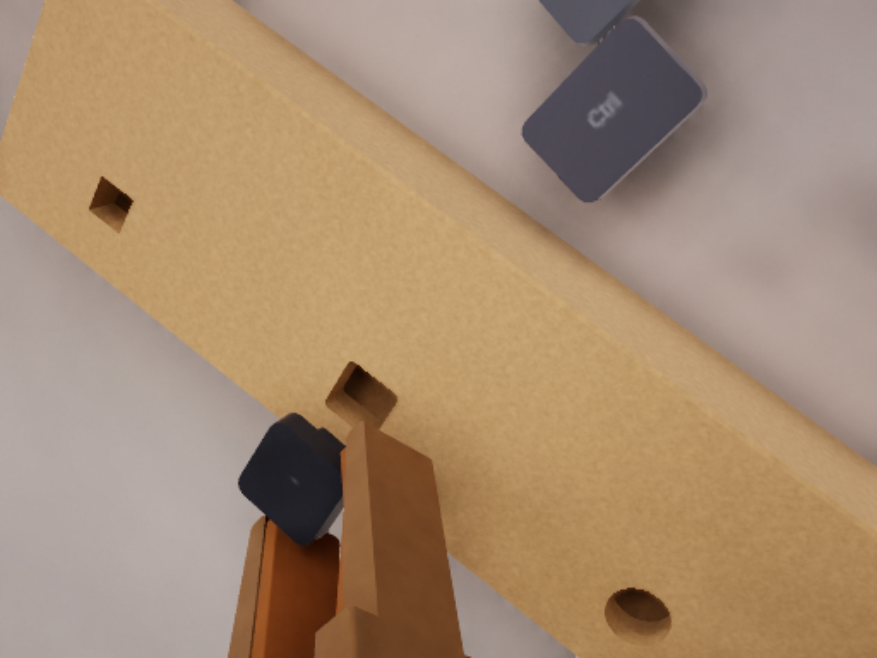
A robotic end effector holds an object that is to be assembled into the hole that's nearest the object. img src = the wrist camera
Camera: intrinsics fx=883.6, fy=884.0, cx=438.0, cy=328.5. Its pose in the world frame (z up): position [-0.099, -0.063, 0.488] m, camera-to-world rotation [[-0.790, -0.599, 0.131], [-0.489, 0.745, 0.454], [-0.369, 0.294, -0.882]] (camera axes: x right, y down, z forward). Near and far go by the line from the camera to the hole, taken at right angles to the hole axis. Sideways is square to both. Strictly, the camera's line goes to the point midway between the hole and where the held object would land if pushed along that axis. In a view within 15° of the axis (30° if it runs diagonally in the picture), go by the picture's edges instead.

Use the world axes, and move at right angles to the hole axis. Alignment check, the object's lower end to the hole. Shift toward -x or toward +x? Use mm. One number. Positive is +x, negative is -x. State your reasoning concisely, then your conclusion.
Move toward the bottom of the picture ≈ -4.1 mm, along [-0.97, 0.24, 0.00]
Move further from the camera ≈ -4.5 mm, along [0.24, 0.97, 0.00]
x: -4.1 × -0.97 + -4.5 × 0.24 = 2.9 mm
Answer: 2.9
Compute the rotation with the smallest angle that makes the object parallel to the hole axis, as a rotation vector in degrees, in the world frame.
[-5, -5, 0]
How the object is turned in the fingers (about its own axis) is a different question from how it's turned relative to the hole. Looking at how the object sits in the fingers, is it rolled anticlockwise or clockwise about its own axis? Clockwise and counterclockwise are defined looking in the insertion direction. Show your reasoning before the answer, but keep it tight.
Across its leading end, its midline runs from (309, 443) to (348, 477)
Square in the fingers, that would run from (312, 440) to (345, 480)
So it's rolled about 11° anticlockwise
Answer: Anticlockwise
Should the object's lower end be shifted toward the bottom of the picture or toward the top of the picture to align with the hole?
Up
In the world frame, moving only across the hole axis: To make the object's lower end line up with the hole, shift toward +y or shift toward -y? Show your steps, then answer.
Move toward the bottom of the picture ≈ -4.1 mm, along [-0.97, 0.24, 0.00]
Move further from the camera ≈ -4.5 mm, along [0.24, 0.97, 0.00]
y: -4.1 × 0.24 + -4.5 × 0.97 = -5.3 mm
Answer: -y
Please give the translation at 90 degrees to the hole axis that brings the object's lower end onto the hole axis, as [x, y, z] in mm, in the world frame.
[2.9, -5.4, 0.0]
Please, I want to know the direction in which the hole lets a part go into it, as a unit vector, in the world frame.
[0.00, 0.00, -1.00]
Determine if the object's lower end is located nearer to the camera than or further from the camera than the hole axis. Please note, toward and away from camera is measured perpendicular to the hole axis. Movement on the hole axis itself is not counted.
Further
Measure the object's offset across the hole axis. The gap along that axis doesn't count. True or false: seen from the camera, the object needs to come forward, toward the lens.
True
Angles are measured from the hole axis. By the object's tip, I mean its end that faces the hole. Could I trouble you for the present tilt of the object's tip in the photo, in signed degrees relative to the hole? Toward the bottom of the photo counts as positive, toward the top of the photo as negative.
+6°
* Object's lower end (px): (328, 460)
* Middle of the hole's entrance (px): (360, 400)
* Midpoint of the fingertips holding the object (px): (338, 496)
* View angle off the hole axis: 35°
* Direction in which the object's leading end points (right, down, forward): [0.39, -0.18, 0.90]
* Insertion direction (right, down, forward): [0.37, -0.29, 0.88]
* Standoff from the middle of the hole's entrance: 11.5 mm
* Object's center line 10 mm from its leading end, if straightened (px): (297, 488)
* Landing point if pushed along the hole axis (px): (360, 432)
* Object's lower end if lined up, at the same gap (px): (329, 427)
